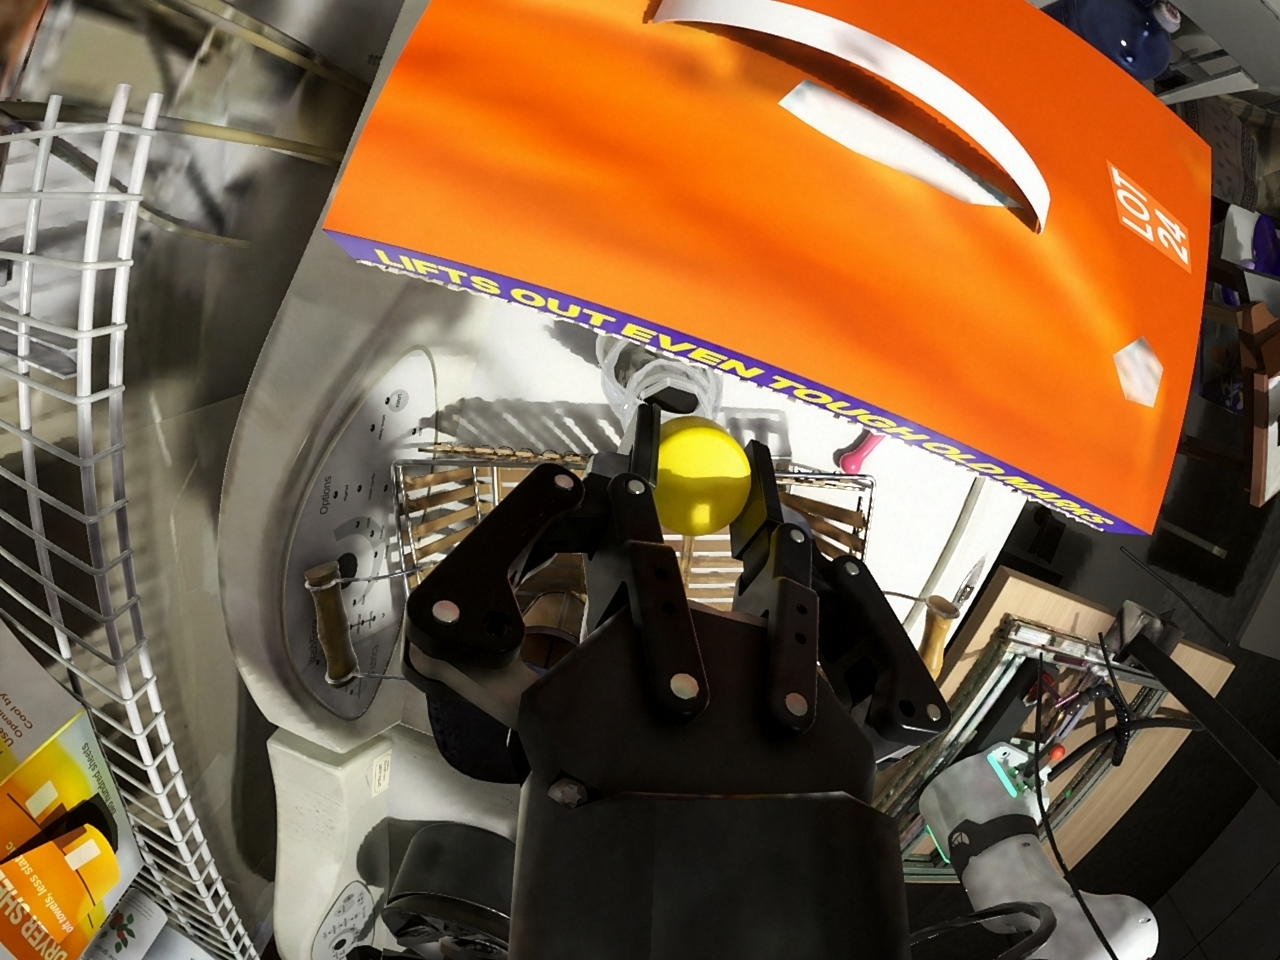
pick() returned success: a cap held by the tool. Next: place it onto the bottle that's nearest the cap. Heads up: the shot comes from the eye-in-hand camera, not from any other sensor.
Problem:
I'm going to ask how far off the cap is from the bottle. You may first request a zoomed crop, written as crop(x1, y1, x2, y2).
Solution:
crop(620, 340, 810, 530)
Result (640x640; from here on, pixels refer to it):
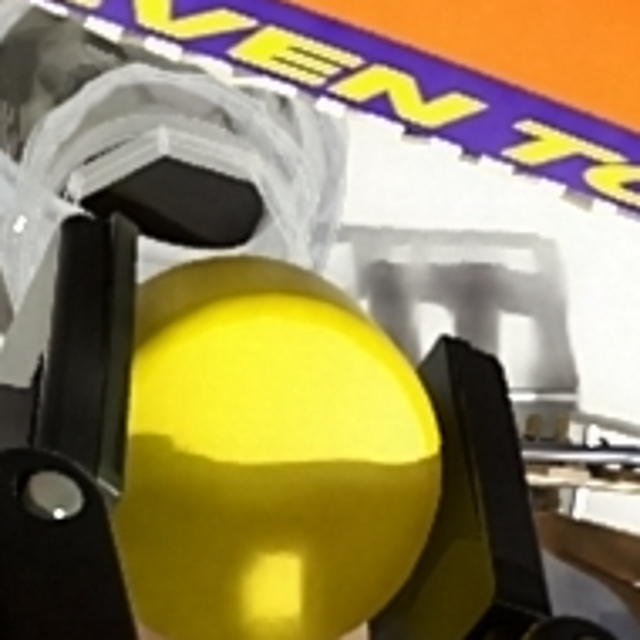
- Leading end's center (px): (233, 435)
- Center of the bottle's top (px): (175, 276)
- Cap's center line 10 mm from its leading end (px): (253, 465)
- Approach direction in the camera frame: [0.03, -0.31, 0.95]
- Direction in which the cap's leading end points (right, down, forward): [-0.11, -0.30, 0.95]
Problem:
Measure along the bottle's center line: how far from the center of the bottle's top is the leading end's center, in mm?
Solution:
Hard to tell when looking along the axis: roughly 26 to 49 mm. A side view would settle it.
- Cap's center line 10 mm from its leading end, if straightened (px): (238, 466)
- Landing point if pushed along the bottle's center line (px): (218, 352)
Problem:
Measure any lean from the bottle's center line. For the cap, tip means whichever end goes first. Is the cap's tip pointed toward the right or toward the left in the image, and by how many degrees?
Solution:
Toward the left, 8.0°
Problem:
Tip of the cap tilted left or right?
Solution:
Left
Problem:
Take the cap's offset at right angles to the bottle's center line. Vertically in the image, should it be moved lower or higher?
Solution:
Higher
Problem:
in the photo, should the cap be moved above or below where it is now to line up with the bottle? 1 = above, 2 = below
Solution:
1
